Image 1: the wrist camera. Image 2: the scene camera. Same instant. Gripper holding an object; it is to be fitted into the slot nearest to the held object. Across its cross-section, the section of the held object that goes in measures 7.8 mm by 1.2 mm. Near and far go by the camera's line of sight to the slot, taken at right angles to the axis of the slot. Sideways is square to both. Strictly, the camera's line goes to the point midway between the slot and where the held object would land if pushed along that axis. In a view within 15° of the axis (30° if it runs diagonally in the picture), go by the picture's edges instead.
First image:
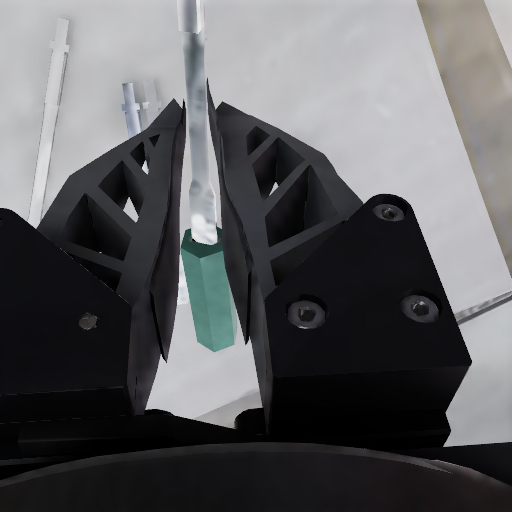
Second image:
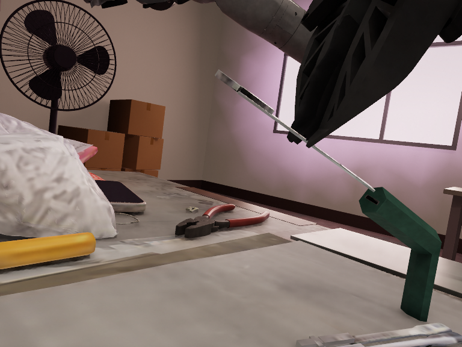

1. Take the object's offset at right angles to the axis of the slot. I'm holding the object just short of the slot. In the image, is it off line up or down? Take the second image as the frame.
up
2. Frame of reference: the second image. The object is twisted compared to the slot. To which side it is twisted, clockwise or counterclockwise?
Clockwise
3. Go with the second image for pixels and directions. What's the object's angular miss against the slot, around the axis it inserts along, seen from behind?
10 degrees clockwise
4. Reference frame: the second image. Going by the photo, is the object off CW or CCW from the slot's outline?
It's off 10° CW.
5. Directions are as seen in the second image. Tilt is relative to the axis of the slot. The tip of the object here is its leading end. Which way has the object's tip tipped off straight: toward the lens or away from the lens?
Toward the lens, by 3°.
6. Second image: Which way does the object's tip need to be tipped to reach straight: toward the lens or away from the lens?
Away from the lens, by 3°.
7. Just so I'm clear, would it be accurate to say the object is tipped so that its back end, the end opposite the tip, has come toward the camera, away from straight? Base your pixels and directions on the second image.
No
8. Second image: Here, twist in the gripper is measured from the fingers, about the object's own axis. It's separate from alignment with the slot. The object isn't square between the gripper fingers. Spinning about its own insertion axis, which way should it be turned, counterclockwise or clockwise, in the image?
counterclockwise
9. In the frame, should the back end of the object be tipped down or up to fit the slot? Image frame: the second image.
up
